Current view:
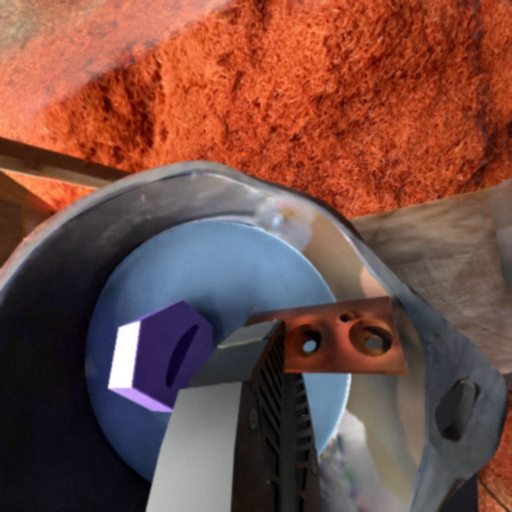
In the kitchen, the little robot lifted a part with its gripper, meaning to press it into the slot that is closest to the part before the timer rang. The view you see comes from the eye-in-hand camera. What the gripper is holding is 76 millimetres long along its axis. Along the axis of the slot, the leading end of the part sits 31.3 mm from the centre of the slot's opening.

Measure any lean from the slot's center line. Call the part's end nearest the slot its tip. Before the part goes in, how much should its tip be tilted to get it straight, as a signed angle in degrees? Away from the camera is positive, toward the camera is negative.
+3.2°

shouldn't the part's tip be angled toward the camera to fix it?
no

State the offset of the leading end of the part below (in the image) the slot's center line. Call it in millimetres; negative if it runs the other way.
-1.6

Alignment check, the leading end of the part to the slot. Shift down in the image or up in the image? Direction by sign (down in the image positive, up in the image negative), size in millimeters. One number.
1.6

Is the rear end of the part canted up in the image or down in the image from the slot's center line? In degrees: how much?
4.8 deg down

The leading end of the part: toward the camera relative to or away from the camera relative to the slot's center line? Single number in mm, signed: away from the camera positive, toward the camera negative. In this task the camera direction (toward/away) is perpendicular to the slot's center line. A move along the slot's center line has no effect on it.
18.4

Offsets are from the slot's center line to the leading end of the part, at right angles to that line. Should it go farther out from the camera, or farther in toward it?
Farther in toward the camera, 18.4 mm.

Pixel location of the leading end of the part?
(243, 336)

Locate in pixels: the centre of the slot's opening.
(181, 350)

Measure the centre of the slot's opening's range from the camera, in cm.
13.9 cm

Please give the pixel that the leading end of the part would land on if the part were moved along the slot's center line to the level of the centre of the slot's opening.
(205, 343)
